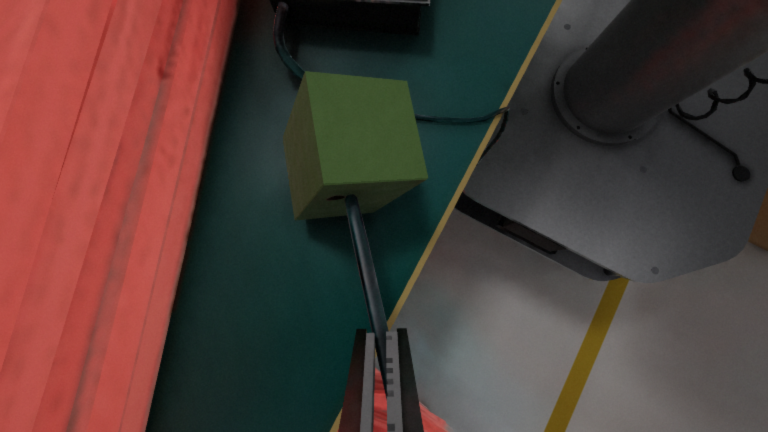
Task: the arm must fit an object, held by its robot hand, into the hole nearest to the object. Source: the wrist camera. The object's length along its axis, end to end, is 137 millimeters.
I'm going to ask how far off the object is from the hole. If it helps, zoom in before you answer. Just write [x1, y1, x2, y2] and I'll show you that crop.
[290, 160, 390, 260]
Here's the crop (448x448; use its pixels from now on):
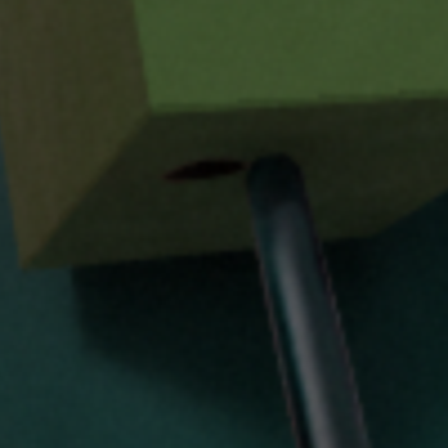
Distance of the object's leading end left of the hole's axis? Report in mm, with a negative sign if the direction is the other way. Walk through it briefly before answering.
Leading end at (270, 160), hole at (204, 171)
Gap along the axis ≈ 0.6 mm
Pushed straight in, it lands at (269, 154)
Its miss has a component of 66.4 px right
Scale that way ≈ 10.72 px/mm
Offset = 66.4 / 10.72 = 6.2 mm
Final answer: -6.2
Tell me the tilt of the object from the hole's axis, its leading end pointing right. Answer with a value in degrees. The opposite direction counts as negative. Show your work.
Leading end at (270, 160)
20 mm back along its center line: (316, 366)
If it were straight, that would be at (307, 370)
The difference has a component of 8.5 px right
At about 11.06 px/mm, that's 8.5 / 11.06 = 0.8 mm
Its tail end leans asin(0.8 / 20) = 2° that way, so its leading end points left
Final answer: -2
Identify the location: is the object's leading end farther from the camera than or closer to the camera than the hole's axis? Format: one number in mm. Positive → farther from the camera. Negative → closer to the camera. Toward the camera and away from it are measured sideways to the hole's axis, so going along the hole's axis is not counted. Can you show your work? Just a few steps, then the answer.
Leading end at (270, 160), hole at (204, 171)
Gap along the axis ≈ 0.6 mm
Pushed straight in, it lands at (269, 154)
Its miss has a component of 5.9 px closer to the camera
Scale that way ≈ 2.59 px/mm
Offset = 5.9 / 2.59 = 2.3 mm
Final answer: -2.3
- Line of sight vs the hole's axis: 76 deg
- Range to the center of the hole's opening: 14.3 cm
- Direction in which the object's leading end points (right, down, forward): [-0.23, -0.95, 0.23]
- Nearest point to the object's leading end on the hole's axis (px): (205, 176)
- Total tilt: 5 deg
